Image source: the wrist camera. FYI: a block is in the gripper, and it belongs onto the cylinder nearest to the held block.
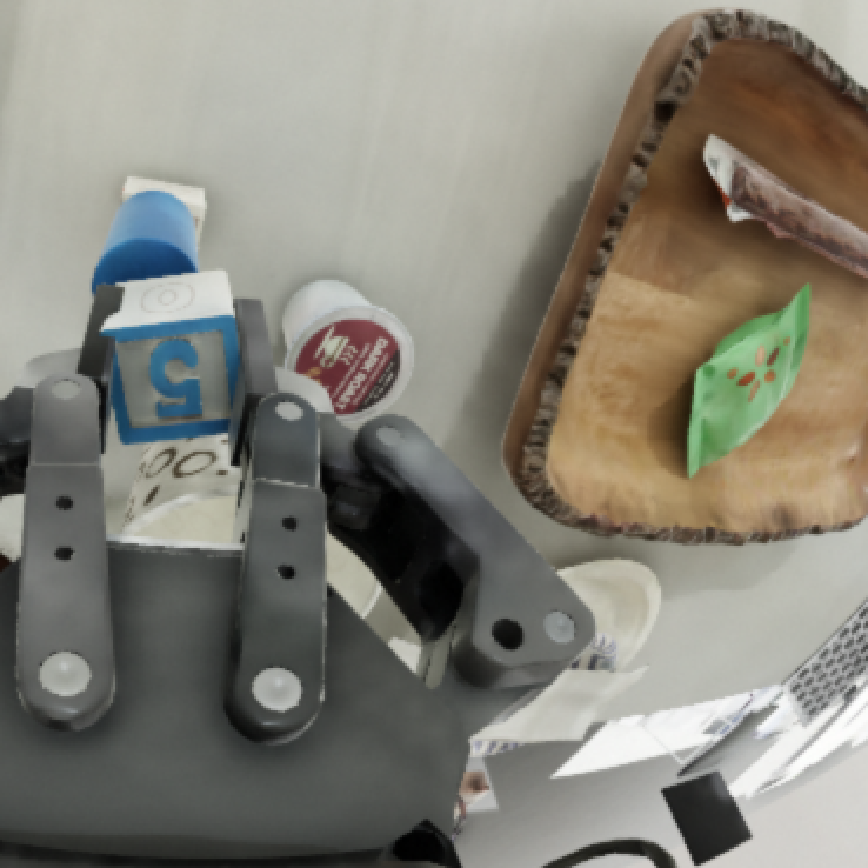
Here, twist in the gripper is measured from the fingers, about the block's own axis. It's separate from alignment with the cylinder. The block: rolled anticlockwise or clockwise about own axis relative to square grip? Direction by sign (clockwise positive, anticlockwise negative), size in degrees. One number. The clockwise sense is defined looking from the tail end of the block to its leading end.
-13
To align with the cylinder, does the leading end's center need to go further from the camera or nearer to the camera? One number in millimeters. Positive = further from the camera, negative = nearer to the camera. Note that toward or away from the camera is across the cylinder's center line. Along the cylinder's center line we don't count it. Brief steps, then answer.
Leading end at (176, 329), cylinder at (145, 290)
Gap along the axis ≈ 7.1 mm
Pushed straight on, it lands at (176, 318)
Its miss has a component of 26.4 px further from the camera
Scale that way ≈ 3.44 px/mm
Offset = 26.4 / 3.44 = 7.7 mm
Final answer: -7.7
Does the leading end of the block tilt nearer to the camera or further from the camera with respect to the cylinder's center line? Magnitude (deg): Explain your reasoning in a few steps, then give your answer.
If it were straight, the block would be seen about 25° from end-on
It's seen about 25° from end-on
Its tail end leans 25 - 25 = 0°
Final answer: 0 degrees
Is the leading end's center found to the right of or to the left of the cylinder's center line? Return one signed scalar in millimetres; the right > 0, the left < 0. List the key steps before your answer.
Leading end at (176, 329), cylinder at (145, 290)
Gap along the axis ≈ 7.1 mm
Pushed straight on, it lands at (176, 318)
Its miss has a component of 32.2 px to the right
Scale that way ≈ 3.73 px/mm
Offset = 32.2 / 3.73 = 8.6 mm
Final answer: 8.6
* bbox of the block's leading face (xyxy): [111, 268, 237, 384]
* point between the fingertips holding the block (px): (176, 324)
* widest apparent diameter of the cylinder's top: 110 px
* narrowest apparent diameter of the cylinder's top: 100 px
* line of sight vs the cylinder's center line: 21 degrees
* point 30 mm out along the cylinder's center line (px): (139, 338)
